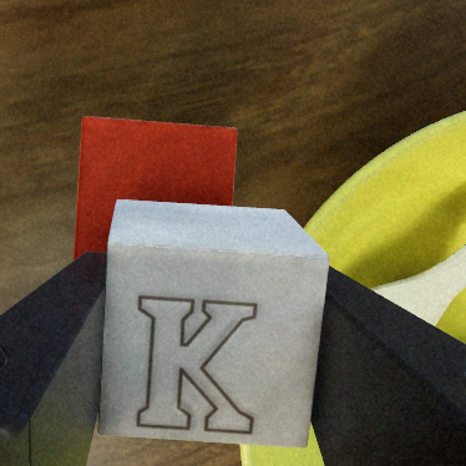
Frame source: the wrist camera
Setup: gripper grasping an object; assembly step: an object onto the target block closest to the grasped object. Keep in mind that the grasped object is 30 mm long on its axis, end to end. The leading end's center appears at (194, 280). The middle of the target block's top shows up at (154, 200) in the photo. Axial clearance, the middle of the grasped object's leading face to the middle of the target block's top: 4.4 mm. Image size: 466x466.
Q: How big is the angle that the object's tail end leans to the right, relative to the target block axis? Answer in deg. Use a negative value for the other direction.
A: 0.5

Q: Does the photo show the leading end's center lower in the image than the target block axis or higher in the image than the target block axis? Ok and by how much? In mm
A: lower, 14.2 mm

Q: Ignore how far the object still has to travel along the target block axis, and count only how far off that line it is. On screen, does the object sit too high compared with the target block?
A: No

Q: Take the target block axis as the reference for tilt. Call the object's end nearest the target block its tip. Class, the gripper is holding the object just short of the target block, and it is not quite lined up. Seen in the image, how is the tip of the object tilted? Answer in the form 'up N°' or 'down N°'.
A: up 7.5°

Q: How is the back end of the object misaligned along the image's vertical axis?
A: Tilted down

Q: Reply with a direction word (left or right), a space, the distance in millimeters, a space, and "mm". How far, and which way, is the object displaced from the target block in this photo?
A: right 7.3 mm

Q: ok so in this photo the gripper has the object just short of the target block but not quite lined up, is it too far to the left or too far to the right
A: too far to the right

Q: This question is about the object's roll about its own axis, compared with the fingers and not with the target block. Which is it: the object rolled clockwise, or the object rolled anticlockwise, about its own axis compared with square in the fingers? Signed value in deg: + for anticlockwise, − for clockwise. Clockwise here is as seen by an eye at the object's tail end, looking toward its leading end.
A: -1.2

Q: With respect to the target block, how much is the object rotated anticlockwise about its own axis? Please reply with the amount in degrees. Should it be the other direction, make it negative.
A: 0.5

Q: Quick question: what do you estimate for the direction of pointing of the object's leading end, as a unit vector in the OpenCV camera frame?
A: [0.01, -0.17, 0.98]

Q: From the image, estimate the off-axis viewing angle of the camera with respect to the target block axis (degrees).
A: 3.6°

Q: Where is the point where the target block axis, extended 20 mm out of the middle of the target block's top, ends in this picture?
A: (154, 208)

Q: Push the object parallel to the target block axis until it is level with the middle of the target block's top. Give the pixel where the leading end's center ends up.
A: (193, 276)
